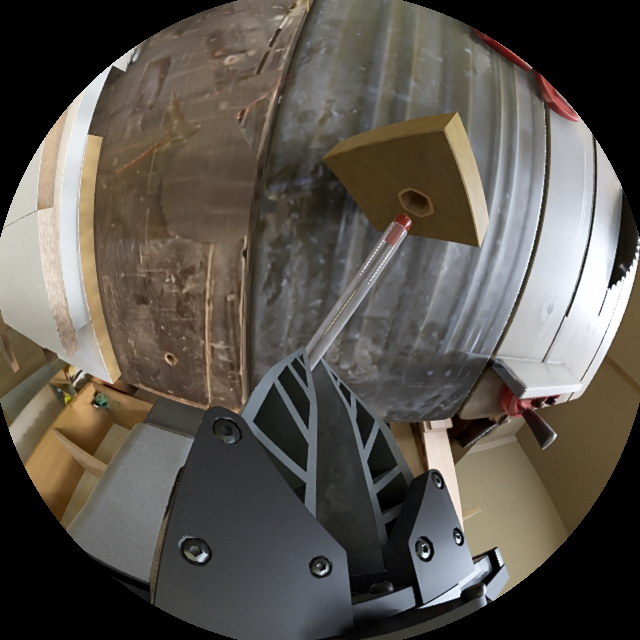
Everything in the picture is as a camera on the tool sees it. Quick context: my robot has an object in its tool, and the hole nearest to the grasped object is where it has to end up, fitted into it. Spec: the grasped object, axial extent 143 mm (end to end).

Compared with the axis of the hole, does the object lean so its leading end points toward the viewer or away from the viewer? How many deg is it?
Toward, 12 degrees
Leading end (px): x=406, y=217
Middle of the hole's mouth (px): x=415, y=202
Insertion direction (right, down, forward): [0.57, -0.82, 0.05]
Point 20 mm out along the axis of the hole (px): x=394, y=235
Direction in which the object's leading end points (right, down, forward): [0.56, -0.81, -0.16]

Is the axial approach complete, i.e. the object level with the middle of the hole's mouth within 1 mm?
No
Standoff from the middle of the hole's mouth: 7.7 mm
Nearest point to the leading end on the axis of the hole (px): x=408, y=214
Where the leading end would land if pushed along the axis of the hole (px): x=413, y=205
